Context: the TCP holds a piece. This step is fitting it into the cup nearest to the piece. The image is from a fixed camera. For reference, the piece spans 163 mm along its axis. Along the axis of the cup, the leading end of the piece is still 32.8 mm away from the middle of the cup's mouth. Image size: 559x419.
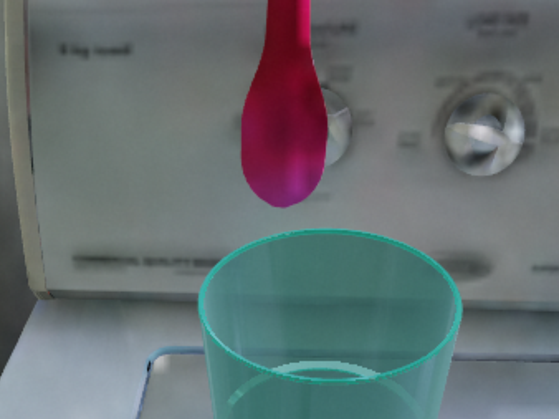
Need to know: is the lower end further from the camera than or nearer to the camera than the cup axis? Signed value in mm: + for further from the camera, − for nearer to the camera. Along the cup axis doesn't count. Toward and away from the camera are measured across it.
-1

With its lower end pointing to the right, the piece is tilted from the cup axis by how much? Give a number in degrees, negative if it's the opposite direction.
-2

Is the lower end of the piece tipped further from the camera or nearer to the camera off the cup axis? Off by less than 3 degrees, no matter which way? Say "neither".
nearer

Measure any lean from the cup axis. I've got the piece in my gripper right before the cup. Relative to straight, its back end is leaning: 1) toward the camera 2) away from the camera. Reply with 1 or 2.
2
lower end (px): [279, 206]
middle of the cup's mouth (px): [328, 295]
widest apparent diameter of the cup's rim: 252 px
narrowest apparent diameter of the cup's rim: 147 px
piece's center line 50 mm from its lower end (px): [286, 25]
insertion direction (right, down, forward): [0.02, 0.73, 0.68]
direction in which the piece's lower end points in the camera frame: [-0.02, 0.81, 0.59]
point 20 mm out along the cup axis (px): [330, 242]
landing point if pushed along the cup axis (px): [279, 296]
